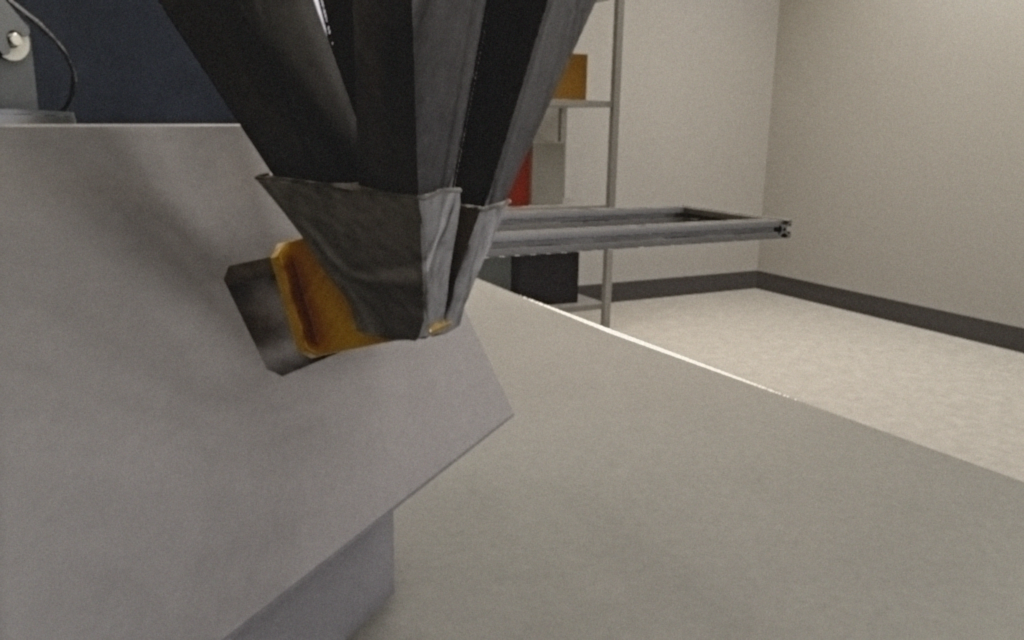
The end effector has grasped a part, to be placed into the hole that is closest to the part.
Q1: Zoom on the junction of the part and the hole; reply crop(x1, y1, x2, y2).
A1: crop(160, 100, 500, 440)
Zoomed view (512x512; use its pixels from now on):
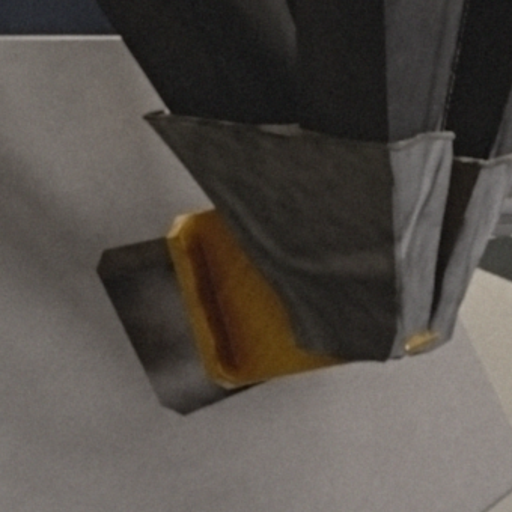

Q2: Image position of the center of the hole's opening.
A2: (230, 306)

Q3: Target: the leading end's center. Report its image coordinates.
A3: (284, 278)

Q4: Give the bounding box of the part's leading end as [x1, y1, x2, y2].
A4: [158, 181, 385, 395]

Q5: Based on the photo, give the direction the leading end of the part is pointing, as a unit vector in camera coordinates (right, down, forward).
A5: [-0.87, 0.17, 0.47]

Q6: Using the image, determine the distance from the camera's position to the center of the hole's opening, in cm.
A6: 14.6 cm

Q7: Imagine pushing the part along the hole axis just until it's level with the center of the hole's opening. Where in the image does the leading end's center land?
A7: (231, 307)

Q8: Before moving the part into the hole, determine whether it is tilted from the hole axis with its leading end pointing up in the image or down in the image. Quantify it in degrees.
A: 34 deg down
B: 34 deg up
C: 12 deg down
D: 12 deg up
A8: D

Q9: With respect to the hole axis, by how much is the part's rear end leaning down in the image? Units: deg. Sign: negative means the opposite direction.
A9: 12

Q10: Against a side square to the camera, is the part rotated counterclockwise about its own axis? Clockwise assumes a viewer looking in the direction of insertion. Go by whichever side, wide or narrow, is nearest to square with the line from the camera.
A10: Yes
